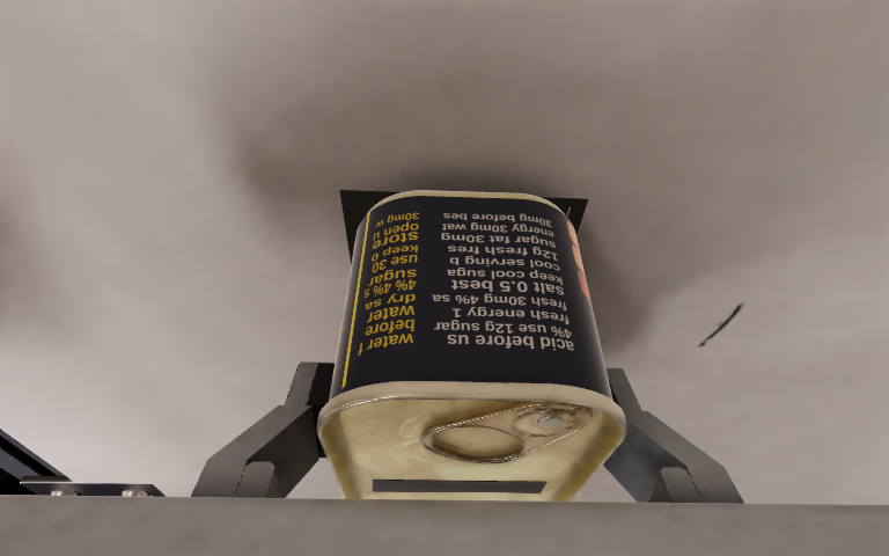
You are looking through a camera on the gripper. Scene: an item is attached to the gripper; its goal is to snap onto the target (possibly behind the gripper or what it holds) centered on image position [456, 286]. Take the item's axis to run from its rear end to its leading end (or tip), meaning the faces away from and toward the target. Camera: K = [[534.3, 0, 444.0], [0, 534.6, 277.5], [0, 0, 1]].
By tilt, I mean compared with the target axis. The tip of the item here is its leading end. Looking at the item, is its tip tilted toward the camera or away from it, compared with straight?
toward

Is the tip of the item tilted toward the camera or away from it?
toward
